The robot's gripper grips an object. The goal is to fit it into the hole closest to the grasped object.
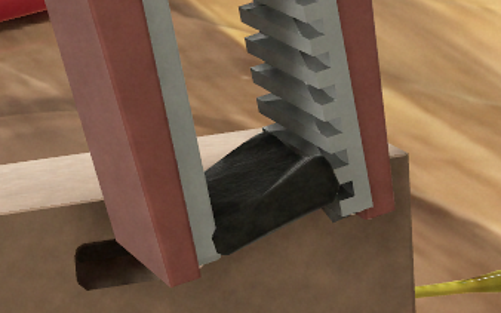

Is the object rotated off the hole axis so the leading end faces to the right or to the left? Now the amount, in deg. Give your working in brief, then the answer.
Leading end at (218, 176)
20 mm back along its center line: (270, 210)
If it were straight, that would be at (273, 213)
The difference has a component of 2.8 px to the left
At about 8.26 px/mm, that's 2.8 / 8.26 = 0.3 mm
Its rear end leans asin(0.3 / 20) = 1° that way, so its leading end points to the right
So: 1 degree right
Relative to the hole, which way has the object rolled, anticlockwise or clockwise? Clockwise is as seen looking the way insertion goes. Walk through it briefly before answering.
Across its leading end, its midline runs from (163, 204) to (273, 147)
Matched to the hole, that would run from (158, 184) to (278, 167)
So it's rolled about 20° anticlockwise
So: anticlockwise
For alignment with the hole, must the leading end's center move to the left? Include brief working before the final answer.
Leading end at (218, 176), hole at (139, 259)
Gap along the axis ≈ 10.8 mm
Pushed straight in, it lands at (192, 158)
Its miss has a component of 51.0 px to the right
Scale that way ≈ 7.36 px/mm
Offset = 51.0 / 7.36 = 6.9 mm
So: yes
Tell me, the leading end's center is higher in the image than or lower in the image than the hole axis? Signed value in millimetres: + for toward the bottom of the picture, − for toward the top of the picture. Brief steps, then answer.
Leading end at (218, 176), hole at (139, 259)
Gap along the axis ≈ 10.8 mm
Pushed straight in, it lands at (192, 158)
Its miss has a component of 98.6 px toward the top of the picture
Scale that way ≈ 7.43 px/mm
Offset = 98.6 / 7.43 = 13.3 mm
So: -13.3
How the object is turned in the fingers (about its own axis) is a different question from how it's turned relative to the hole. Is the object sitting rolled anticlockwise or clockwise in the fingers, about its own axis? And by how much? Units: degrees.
11 degrees anticlockwise
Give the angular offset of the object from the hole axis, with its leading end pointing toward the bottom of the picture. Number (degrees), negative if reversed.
+1
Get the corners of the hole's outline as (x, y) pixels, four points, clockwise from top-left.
(73, 245), (200, 225), (204, 272), (77, 292)
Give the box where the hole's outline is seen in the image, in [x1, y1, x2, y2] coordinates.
[73, 225, 204, 292]
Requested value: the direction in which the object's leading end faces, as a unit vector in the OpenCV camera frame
[-0.17, -0.20, 0.97]
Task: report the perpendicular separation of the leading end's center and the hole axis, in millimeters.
15.0
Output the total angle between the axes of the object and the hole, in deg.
1
